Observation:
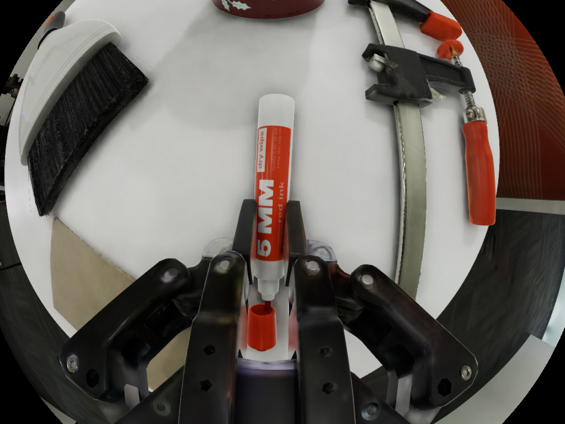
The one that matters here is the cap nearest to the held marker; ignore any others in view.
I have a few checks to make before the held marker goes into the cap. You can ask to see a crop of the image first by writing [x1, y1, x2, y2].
[200, 240, 300, 340]
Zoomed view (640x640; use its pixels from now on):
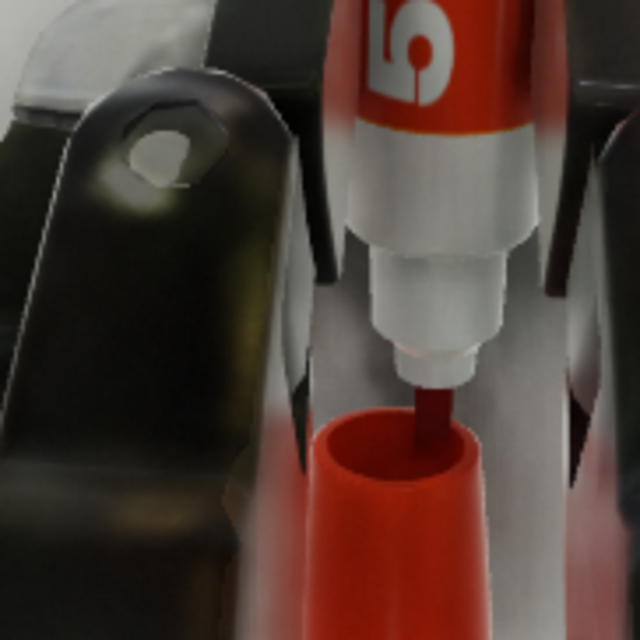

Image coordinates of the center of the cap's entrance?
[396, 445]

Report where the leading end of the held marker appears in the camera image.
[433, 428]

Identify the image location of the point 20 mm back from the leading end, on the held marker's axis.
[439, 226]

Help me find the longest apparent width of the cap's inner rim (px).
138 px

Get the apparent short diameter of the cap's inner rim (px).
69 px

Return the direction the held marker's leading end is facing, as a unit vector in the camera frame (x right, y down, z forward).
[-0.05, 0.99, 0.11]

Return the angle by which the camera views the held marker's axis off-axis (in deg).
57.6°

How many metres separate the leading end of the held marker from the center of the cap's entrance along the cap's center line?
0.0006 m

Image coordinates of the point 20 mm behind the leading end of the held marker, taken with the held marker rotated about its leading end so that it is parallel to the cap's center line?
[438, 223]

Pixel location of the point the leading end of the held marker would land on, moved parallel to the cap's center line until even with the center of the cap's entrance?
[433, 434]

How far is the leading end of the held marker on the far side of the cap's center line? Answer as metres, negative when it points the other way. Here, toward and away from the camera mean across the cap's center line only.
0.0020

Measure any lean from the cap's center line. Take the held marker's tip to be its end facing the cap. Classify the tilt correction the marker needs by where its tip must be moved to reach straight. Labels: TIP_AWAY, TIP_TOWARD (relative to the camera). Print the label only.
TIP_TOWARD

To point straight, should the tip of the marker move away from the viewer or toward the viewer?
toward

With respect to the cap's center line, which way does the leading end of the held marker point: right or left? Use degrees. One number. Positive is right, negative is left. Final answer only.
-0.1
